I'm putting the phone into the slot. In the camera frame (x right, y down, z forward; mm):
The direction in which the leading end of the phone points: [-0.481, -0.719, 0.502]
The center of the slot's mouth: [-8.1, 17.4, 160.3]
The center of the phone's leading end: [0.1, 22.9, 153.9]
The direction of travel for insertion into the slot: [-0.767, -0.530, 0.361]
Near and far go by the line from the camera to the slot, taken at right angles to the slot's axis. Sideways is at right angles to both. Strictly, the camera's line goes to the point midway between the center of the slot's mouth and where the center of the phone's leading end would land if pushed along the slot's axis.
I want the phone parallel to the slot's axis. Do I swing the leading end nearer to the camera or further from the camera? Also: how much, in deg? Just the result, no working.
8.3° nearer
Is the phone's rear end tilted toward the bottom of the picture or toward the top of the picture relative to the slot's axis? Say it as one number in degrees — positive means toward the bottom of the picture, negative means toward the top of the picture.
19.7
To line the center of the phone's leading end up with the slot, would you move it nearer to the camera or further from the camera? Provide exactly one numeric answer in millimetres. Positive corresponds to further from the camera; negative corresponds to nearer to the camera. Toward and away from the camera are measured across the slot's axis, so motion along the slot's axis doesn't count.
2.4
